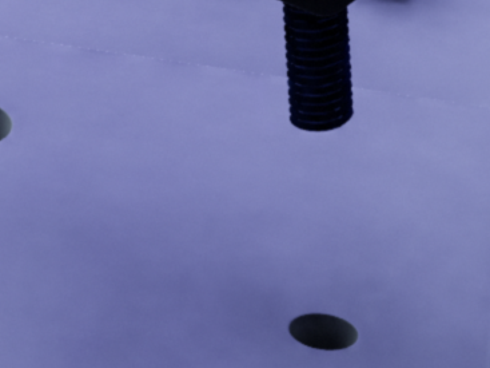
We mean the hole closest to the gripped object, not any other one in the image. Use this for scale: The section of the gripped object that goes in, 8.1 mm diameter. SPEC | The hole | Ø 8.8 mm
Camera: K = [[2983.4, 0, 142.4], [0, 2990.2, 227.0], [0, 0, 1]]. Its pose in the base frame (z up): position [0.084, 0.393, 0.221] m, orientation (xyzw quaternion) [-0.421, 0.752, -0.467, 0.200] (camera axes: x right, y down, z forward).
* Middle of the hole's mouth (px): (323, 331)
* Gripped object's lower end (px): (321, 116)
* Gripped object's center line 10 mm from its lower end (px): (317, 47)
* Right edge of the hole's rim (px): (357, 335)
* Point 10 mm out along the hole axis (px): (332, 265)
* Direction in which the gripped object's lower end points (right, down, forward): [0.08, 0.85, 0.51]
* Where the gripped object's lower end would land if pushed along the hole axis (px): (293, 325)
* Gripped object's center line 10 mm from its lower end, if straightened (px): (331, 46)
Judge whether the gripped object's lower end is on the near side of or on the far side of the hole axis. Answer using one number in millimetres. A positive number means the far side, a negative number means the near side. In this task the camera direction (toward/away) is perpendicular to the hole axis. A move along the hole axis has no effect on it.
0.3
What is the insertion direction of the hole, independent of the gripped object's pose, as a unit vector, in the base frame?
[0.00, 0.00, -1.00]
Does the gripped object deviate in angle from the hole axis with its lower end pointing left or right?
Right
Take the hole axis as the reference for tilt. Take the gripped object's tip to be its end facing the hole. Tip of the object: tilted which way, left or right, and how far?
10° to the right
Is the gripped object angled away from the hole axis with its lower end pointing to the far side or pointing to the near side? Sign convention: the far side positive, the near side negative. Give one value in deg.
3
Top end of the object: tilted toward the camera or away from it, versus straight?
Toward
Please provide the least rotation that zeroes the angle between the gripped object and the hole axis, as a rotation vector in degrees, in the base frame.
[9, -4, 0]
